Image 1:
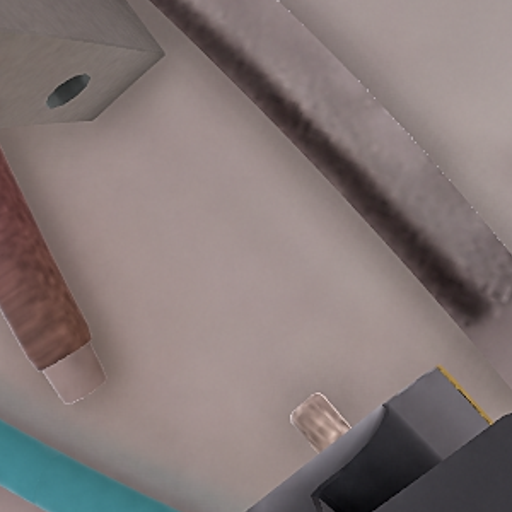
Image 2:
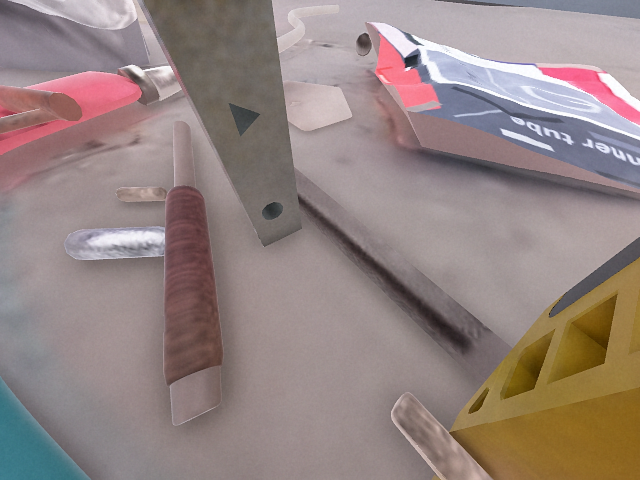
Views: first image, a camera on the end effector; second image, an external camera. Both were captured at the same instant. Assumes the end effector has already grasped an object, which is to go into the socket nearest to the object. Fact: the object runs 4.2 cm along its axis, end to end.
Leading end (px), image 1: [302, 403]
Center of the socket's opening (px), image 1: [67, 91]
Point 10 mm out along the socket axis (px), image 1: [95, 131]
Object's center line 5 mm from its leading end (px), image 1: [320, 423]
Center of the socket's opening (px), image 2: [272, 211]
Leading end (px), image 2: [397, 402]
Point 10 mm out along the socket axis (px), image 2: [283, 227]
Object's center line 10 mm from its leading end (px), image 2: [437, 446]
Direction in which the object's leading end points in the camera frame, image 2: [-0.66, -0.52, 0.54]
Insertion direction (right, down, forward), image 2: [-0.53, -0.71, 0.45]
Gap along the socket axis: 73 mm
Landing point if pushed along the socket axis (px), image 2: [275, 214]
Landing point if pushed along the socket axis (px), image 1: [77, 88]
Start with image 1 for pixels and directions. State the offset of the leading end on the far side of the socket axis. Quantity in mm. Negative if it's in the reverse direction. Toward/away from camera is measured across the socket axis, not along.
2
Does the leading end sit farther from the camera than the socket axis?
Yes
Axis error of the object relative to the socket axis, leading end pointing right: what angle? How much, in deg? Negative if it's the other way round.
-4
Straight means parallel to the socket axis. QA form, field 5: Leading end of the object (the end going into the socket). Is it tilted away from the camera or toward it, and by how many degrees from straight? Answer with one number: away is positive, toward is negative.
14°
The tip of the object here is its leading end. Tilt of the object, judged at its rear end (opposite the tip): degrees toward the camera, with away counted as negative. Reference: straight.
14°
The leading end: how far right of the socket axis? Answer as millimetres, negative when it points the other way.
2
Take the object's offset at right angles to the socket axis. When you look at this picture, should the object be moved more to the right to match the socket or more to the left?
left
